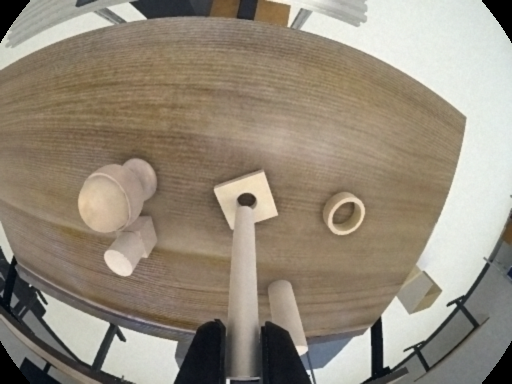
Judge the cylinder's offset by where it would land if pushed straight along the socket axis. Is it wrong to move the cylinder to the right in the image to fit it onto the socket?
No
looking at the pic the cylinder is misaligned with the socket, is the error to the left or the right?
to the left
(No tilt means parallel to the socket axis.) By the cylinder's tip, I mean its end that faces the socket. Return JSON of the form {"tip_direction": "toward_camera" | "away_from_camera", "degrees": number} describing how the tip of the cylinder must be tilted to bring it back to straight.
{"tip_direction": "away_from_camera", "degrees": 9}
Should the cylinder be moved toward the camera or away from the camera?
toward the camera
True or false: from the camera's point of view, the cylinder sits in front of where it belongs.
False
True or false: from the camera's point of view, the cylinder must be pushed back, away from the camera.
False
